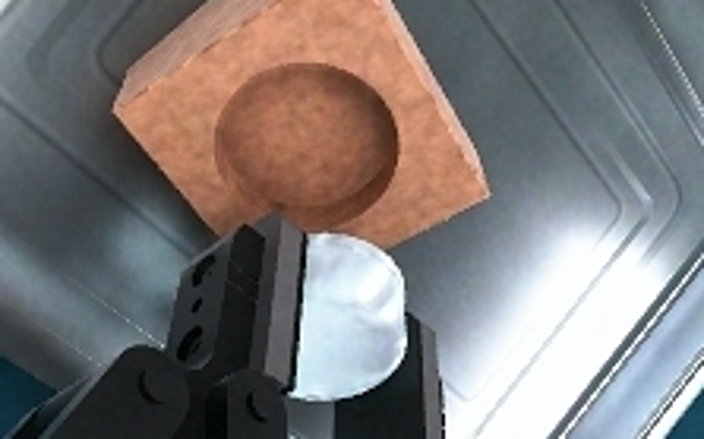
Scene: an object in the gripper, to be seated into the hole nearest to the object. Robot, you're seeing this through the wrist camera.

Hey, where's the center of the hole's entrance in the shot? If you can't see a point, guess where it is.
x=306, y=152
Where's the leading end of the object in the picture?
x=322, y=291
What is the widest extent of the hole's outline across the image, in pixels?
186
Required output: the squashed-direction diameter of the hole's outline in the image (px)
168
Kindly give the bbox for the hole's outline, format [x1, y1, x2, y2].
[213, 62, 399, 231]
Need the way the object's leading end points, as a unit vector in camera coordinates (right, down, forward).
[0.00, -0.75, 0.66]
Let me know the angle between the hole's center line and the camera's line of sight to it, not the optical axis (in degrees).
27
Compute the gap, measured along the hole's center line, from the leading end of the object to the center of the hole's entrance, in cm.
1.49
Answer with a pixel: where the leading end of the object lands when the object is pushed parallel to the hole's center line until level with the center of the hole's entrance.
x=322, y=249
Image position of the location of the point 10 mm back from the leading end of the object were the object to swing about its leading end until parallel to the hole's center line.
x=323, y=322
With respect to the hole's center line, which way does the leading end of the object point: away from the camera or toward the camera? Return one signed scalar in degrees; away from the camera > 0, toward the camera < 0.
-9
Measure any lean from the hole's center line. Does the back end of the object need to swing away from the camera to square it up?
No
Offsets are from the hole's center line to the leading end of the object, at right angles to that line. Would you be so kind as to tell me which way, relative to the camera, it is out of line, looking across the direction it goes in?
Away from the camera
